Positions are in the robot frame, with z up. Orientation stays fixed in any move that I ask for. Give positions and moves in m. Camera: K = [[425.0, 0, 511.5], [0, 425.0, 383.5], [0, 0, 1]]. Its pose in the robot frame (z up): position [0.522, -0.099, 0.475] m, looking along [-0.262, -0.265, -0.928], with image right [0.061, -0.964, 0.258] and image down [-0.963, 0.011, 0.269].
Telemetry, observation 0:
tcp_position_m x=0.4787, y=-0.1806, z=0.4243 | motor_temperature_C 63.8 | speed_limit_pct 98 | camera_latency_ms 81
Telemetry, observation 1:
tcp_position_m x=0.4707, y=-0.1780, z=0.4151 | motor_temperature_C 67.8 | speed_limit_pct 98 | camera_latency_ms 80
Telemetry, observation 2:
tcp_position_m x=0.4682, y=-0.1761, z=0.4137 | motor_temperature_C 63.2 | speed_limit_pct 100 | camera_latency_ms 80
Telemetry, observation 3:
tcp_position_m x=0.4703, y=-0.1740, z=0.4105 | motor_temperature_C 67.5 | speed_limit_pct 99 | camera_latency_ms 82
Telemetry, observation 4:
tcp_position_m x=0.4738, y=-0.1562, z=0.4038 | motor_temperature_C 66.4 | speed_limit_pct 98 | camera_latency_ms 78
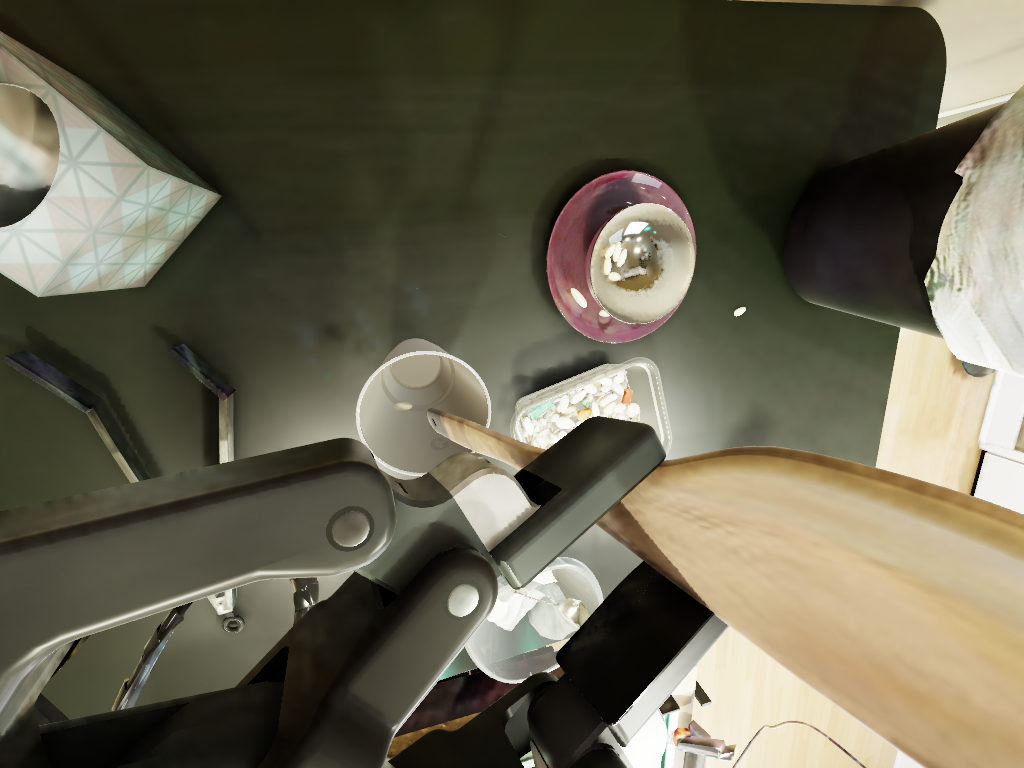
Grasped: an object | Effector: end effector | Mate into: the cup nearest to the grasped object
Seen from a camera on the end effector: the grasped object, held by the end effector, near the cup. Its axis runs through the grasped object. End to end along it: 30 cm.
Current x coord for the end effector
0.4738 m

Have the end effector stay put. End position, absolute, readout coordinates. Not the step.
x=0.4738, y=-0.1562, z=0.4038

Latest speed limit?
98%
